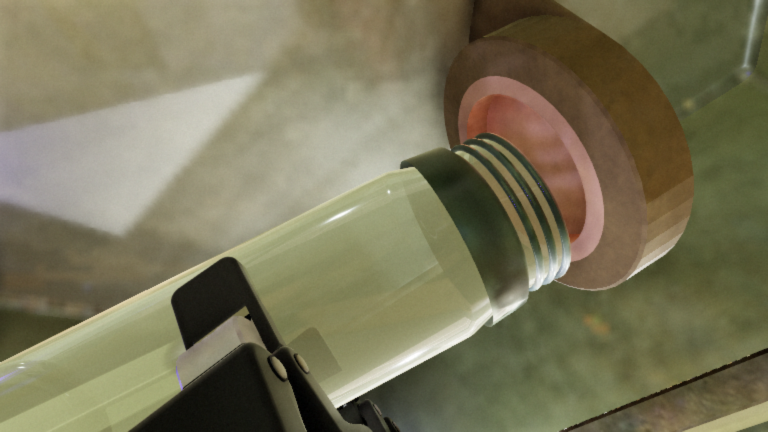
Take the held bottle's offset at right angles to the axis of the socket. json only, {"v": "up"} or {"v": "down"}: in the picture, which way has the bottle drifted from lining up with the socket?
{"v": "down"}
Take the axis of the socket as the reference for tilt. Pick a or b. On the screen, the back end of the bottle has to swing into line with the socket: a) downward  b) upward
a
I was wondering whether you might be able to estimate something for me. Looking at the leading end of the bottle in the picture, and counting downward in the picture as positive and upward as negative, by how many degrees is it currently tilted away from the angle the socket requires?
+3°
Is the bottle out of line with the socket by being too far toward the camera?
No
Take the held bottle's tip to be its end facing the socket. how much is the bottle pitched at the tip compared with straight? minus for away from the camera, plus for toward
+5°
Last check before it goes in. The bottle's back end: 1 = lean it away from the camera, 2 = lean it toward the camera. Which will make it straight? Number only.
2
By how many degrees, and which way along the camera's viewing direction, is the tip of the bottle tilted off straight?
5° toward the camera
